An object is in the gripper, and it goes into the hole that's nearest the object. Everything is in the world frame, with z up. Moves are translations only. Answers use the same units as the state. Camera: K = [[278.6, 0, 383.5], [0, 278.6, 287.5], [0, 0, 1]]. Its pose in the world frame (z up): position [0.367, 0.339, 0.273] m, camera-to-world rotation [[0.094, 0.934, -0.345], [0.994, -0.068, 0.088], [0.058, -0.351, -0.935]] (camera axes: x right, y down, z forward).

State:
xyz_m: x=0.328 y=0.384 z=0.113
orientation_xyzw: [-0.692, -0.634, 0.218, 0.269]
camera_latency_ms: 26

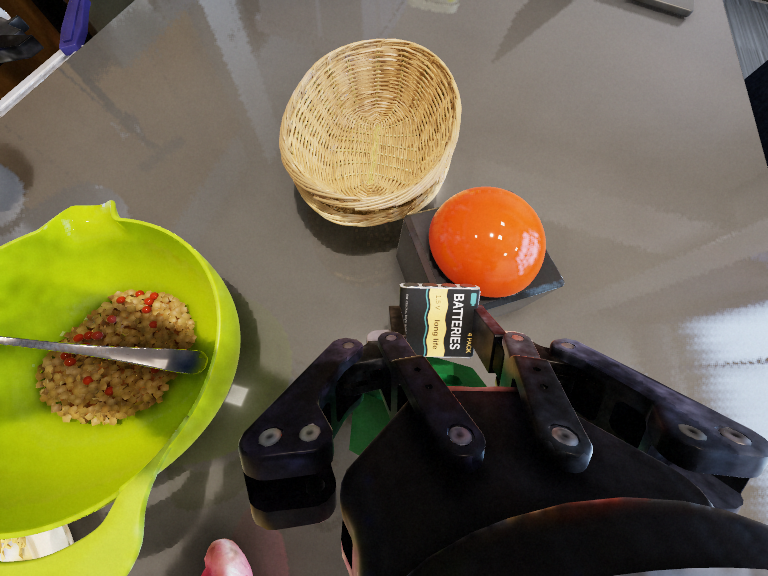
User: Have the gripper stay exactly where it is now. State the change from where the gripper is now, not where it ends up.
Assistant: x=0.000 y=0.000 z=0.000
